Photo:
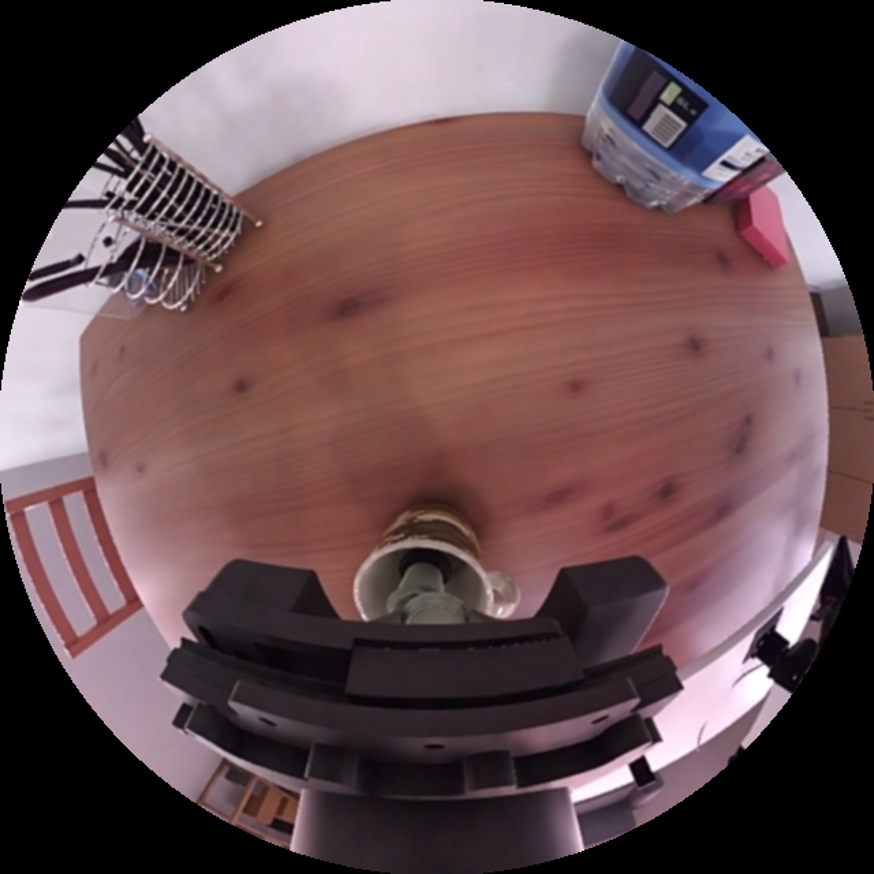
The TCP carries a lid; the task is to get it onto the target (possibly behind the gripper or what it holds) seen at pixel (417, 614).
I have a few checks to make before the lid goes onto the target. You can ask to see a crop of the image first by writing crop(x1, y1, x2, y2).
crop(390, 540, 560, 710)
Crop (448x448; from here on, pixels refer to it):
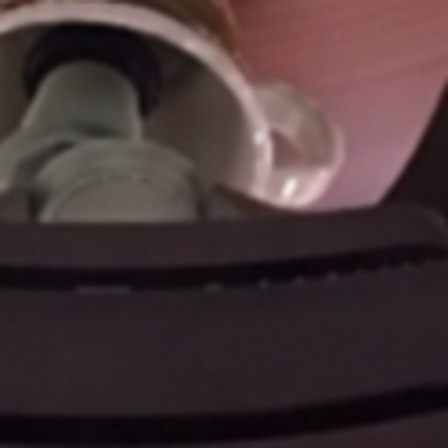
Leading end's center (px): [119, 215]
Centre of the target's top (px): [71, 198]
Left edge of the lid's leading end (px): [26, 205]
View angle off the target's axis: 40.9°
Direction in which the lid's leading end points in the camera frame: [-0.02, 0.05, 1.00]
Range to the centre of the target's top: 17.3 cm
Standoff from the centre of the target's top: 8 mm
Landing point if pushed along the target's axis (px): [121, 190]
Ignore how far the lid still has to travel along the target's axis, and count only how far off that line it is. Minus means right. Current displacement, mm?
-10 mm
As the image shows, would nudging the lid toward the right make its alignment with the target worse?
Yes
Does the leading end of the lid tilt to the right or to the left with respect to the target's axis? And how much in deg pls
Left, 2.7°
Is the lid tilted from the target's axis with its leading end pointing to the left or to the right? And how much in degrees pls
Left, 2.7°
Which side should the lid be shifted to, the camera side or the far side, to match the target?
The far side, 4 mm.
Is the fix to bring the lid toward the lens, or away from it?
Away from the lens, 4 mm.
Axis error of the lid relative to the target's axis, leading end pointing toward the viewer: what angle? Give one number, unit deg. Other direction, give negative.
-9.7
